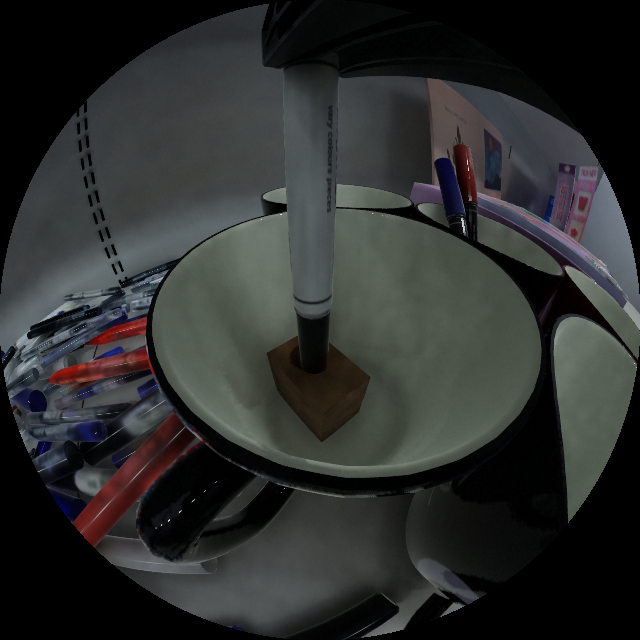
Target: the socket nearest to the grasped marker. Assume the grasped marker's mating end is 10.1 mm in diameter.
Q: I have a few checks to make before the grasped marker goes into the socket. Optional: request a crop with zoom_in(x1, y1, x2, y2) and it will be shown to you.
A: zoom_in(220, 250, 380, 410)
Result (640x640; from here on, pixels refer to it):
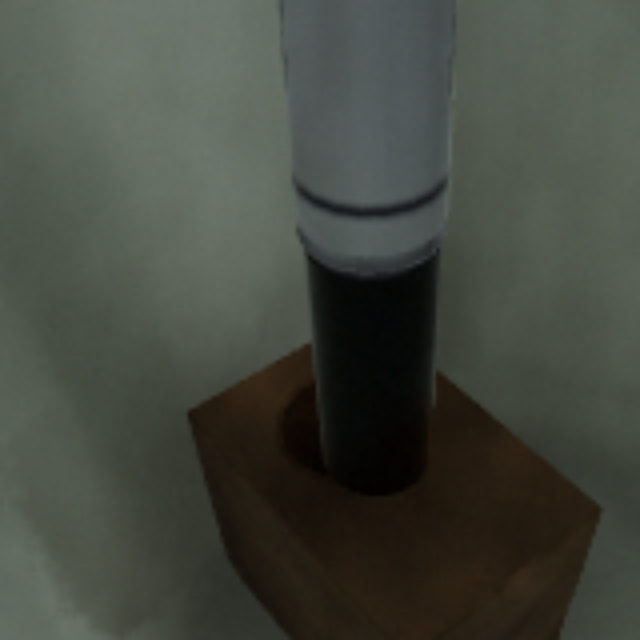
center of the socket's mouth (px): (347, 424)
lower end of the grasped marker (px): (377, 455)
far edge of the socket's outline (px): (345, 374)
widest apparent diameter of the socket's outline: 132 px
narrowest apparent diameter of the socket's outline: 102 px
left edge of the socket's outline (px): (280, 426)
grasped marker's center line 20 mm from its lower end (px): (373, 301)
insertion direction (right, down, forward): [0.00, 0.75, 0.67]
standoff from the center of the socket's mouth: 2.7 mm
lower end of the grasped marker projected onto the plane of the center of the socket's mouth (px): (377, 472)
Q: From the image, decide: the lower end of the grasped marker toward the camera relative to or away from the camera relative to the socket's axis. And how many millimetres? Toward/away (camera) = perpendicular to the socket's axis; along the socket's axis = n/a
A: 6.2 mm toward
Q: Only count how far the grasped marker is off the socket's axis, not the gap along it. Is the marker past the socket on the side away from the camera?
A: No
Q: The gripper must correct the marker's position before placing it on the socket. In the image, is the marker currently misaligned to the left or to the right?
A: To the right
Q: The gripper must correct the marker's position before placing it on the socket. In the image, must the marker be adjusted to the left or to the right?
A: To the left
